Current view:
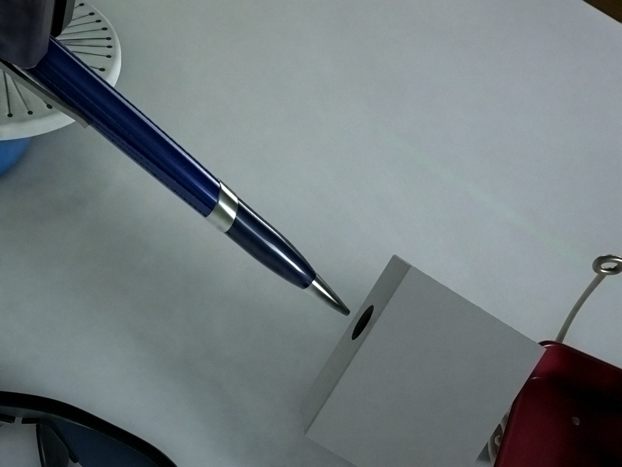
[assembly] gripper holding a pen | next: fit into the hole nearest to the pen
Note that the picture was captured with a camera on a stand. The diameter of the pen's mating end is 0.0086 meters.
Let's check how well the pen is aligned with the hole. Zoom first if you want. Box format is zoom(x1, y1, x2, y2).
zoom(240, 220, 390, 370)
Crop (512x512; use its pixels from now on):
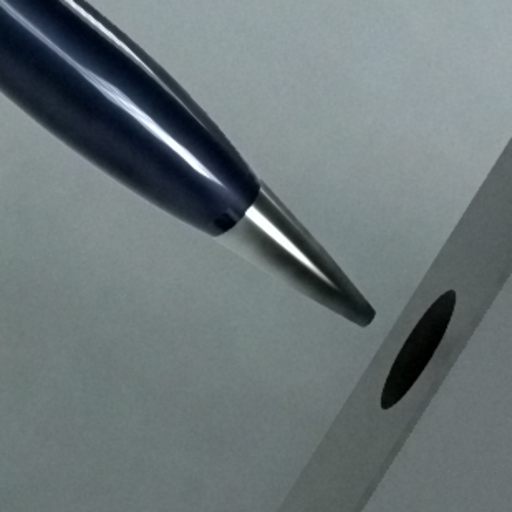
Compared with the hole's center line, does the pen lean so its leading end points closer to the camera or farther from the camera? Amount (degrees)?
Farther, 15 deg
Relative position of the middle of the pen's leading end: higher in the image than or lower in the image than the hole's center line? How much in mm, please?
0.0 mm
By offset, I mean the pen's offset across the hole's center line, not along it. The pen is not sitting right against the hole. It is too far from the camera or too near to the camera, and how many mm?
Too far from the camera, by 6.2 mm.
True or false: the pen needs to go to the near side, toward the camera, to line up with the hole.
True
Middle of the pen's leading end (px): x=368, y=318
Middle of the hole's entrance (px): x=418, y=349
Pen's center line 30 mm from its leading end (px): x=109, y=102
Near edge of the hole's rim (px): x=431, y=357
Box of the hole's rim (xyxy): [380, 290, 455, 409]
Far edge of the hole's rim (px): x=405, y=341
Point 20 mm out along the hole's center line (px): x=211, y=224
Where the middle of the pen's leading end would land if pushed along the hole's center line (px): x=404, y=340
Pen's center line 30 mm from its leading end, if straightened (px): x=63, y=134
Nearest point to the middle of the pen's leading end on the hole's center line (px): x=381, y=327
